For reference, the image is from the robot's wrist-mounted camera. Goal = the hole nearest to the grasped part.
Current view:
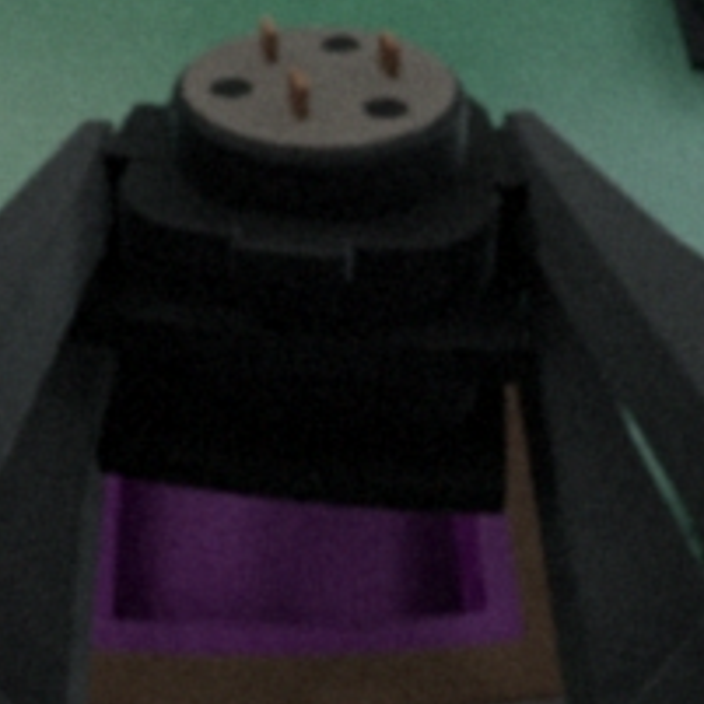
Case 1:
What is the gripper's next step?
Tilt the grasped part's top 3 degrees to the right and 22 degrees nearer to the camera, pivoting on its leading end. Twist it 10 degrees anticlockwise, as seen from its top. Shift the grasped part 2 mm to the left and 4 mm nearer to the camera. Then slide it straight in.
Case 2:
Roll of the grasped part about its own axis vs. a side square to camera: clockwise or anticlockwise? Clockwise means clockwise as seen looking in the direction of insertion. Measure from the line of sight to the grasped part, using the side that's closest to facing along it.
Clockwise
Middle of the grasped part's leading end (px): [314, 360]
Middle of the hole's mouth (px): [286, 446]
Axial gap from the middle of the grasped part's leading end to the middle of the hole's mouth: 18 mm
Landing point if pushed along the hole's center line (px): [308, 421]
